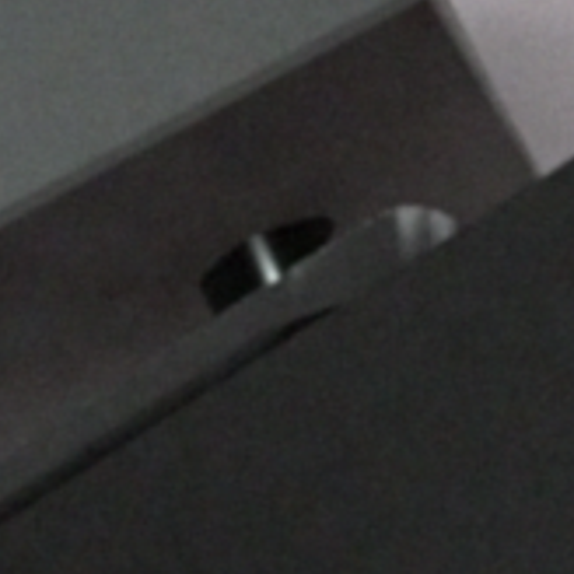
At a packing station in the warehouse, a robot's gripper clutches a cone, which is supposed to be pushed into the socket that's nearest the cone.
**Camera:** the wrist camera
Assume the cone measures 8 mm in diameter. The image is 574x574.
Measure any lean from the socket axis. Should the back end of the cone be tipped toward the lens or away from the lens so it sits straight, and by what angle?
Away from the lens, 6°
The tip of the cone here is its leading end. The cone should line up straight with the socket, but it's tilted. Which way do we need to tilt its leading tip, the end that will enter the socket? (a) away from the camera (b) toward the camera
b
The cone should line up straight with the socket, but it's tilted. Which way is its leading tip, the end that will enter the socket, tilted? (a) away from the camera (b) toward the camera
a
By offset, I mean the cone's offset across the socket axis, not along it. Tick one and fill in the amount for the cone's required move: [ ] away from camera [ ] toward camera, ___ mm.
Away from camera, 1.5 mm
